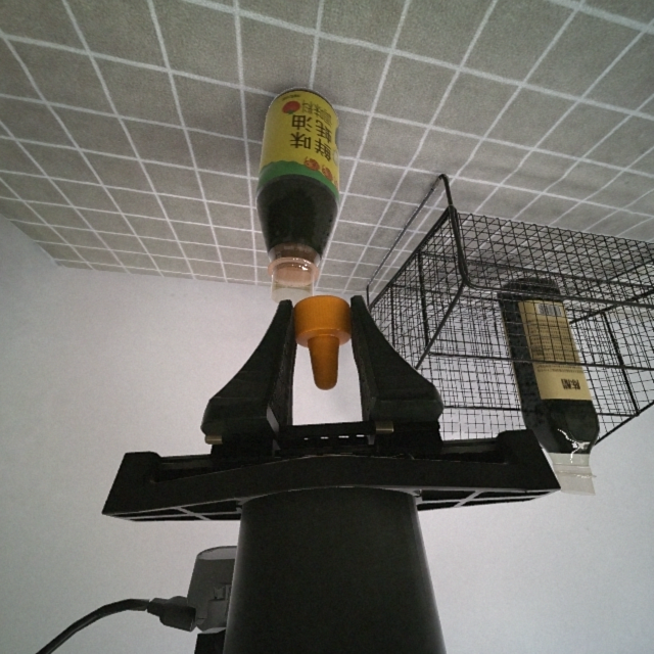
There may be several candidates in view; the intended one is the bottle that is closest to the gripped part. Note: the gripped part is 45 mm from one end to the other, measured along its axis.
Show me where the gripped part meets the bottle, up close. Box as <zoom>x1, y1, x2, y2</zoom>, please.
<zoom>170, 220, 420, 470</zoom>
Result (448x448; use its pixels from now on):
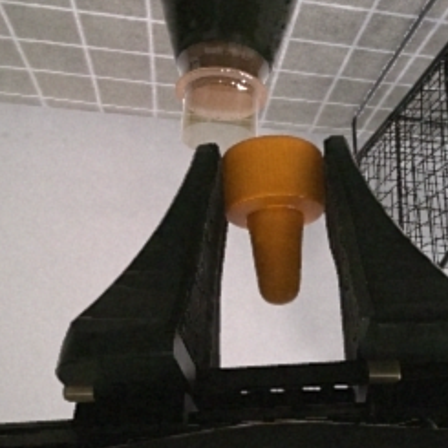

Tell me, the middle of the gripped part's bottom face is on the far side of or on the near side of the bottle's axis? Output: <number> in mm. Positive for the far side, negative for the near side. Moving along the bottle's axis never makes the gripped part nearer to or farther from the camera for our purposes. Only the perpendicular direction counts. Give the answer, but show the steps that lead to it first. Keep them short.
Leading end at (271, 160), bottle at (221, 102)
Gap along the axis ≈ 24.9 mm
Pushed straight on, it lands at (273, 90)
Its miss has a component of 15.0 px to the near side
Scale that way ≈ 1.57 px/mm
Offset = 15.0 / 1.57 = 9.6 mm
Answer: -9.6

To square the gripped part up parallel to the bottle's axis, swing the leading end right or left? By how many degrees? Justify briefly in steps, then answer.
Leading end at (271, 160)
30 mm back along its center line: (277, 253)
If it were straight, that would be at (269, 255)
The difference has a component of 7.4 px right
At about 3.48 px/mm, that's 7.4 / 3.48 = 2.1 mm
Its tail end leans asin(2.1 / 30) = 4° that way, so its leading end points left
Answer: Right, 4°

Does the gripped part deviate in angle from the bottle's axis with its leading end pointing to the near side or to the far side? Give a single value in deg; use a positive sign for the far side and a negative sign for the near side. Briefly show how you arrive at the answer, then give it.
If it were straight, the gripped part would be seen about 66° from end-on
It's seen about 62° from end-on
Its tail end leans 66 - 62 = 4° to the near side, so its leading end points to the far side
Answer: 4

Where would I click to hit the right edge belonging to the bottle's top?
(259, 104)

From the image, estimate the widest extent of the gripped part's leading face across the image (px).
102 px

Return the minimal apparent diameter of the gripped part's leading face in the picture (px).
48 px

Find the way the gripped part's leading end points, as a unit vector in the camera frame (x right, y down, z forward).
[-0.06, -0.91, 0.41]

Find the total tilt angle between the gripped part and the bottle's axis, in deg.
6°
